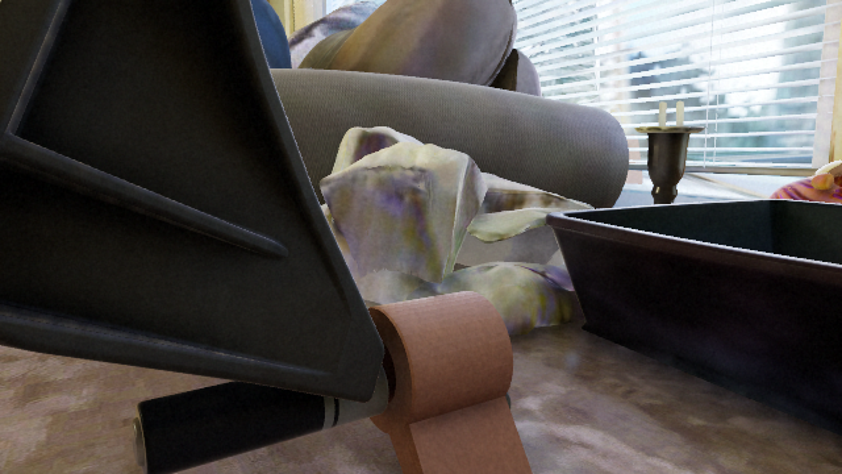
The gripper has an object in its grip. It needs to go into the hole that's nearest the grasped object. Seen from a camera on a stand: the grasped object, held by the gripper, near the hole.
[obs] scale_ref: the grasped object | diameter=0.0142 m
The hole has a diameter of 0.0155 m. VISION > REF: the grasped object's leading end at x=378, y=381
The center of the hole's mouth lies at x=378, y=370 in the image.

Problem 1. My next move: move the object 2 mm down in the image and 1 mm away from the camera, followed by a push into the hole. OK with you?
Not yet. That move goes the wrong way. Move the object 2 mm up in the image and 1 mm away from the camera. Then guide it straight in.

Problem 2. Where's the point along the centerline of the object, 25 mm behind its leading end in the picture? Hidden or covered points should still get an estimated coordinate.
x=271, y=408

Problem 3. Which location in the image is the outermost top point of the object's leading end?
x=372, y=350

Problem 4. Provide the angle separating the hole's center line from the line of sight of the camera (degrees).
63

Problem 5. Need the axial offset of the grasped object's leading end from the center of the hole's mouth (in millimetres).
1
